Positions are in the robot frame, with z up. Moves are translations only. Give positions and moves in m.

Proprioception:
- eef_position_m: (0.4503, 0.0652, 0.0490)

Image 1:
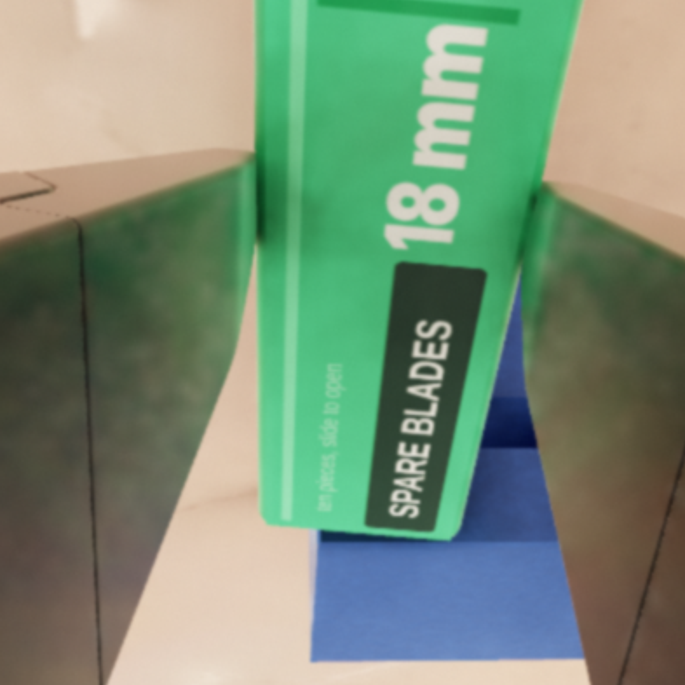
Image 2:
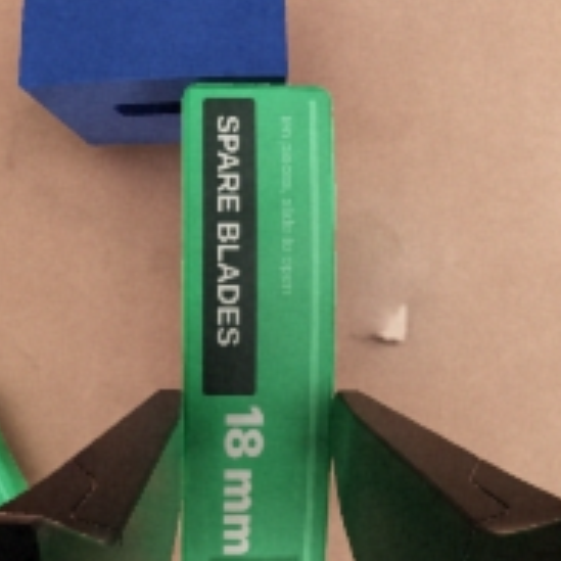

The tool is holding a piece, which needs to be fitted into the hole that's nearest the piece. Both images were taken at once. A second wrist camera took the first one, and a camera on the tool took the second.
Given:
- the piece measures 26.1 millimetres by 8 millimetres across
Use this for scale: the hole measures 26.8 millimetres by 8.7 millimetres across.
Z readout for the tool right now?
0.0490
